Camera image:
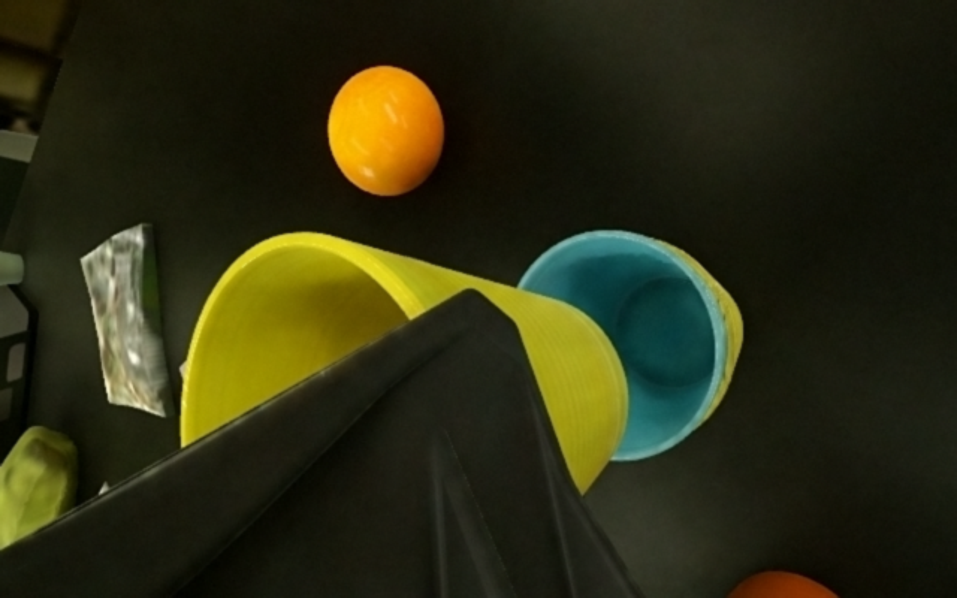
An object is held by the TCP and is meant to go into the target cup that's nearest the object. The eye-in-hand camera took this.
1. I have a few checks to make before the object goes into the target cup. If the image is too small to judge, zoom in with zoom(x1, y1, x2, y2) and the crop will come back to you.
zoom(320, 98, 820, 598)
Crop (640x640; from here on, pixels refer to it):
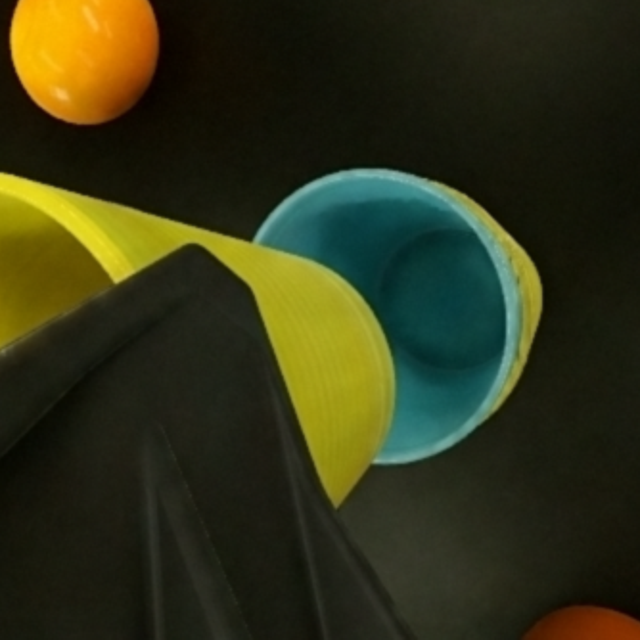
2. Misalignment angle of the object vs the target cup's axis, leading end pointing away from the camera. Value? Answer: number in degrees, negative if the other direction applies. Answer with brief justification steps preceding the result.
Leading end at [280, 374]
10 mm back along its center line: [257, 381]
If it were straight, that would be at [257, 380]
The difference has a component of 0.0 px farther from the camera
At about 3.89 px/mm, that's 0.0 / 3.89 = 0.0 mm
Its tail end leans asin(0.0 / 10) = 0° that way
Answer: 0
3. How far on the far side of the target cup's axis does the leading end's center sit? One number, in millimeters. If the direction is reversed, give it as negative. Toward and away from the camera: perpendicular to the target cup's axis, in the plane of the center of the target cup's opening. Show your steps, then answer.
Leading end at [280, 374], target cup at [359, 316]
Gap along the axis ≈ 35.1 mm
Pushed straight in, it lands at [344, 355]
Its miss has a component of 24.1 px farther from the camera
Scale that way ≈ 3.45 px/mm
Offset = 24.1 / 3.45 = 7.0 mm
Answer: +7.0
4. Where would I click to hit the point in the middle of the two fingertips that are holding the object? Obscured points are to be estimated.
[187, 281]
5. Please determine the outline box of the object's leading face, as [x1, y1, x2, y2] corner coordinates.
[184, 254, 397, 495]
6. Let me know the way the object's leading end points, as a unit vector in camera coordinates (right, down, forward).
[0.59, -0.01, 0.81]
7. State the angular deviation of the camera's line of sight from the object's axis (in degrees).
31 degrees
